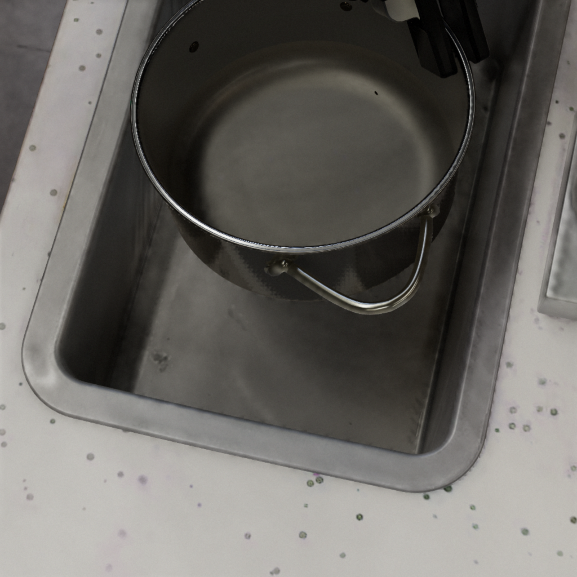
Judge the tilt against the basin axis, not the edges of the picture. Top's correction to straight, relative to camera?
5.4° toward the camera.
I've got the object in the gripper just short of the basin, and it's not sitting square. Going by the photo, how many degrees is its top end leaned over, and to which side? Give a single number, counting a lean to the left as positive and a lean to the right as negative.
3.4°
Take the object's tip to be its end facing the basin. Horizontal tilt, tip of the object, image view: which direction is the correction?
Left
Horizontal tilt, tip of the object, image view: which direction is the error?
Right
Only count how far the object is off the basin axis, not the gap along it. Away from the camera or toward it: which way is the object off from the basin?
toward
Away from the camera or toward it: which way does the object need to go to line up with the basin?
away
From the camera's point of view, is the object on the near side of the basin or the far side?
The near side.
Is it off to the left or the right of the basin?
right
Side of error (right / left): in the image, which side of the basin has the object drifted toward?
Right
